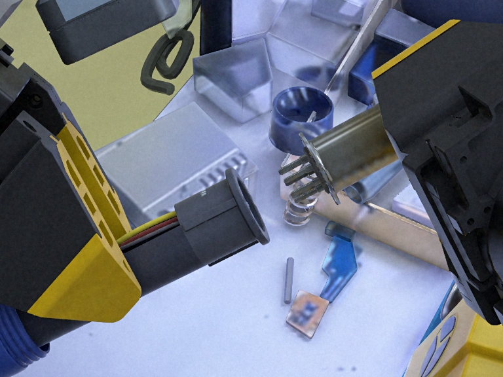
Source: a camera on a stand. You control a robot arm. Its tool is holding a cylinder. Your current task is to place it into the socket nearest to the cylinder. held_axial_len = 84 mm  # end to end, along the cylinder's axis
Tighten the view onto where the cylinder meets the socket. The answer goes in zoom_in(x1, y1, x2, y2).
zoom_in(220, 60, 480, 320)
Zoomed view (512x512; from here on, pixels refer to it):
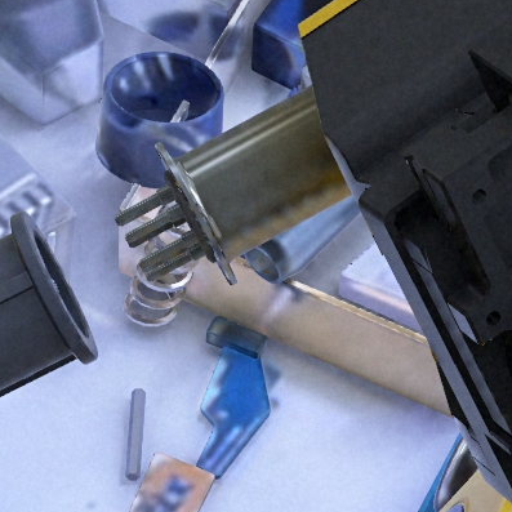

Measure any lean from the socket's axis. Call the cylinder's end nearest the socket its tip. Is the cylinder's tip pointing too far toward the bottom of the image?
Yes

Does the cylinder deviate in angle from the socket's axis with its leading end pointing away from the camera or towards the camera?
towards

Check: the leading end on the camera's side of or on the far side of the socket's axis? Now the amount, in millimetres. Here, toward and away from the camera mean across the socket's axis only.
Unclear from this view: probably between 5 mm to the camera's side and 5 mm to the far side. A closer look or another angle would help.

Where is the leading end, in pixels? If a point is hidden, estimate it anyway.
(130, 249)

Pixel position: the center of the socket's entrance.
(60, 284)

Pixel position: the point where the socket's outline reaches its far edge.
(65, 281)

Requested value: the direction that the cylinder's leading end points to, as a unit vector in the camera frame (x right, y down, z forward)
[-0.88, 0.48, 0.02]

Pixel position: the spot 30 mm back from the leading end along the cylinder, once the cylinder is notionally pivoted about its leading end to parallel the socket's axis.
(281, 174)

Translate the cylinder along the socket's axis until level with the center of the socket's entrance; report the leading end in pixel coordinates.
(60, 284)

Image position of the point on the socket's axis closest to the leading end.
(130, 249)
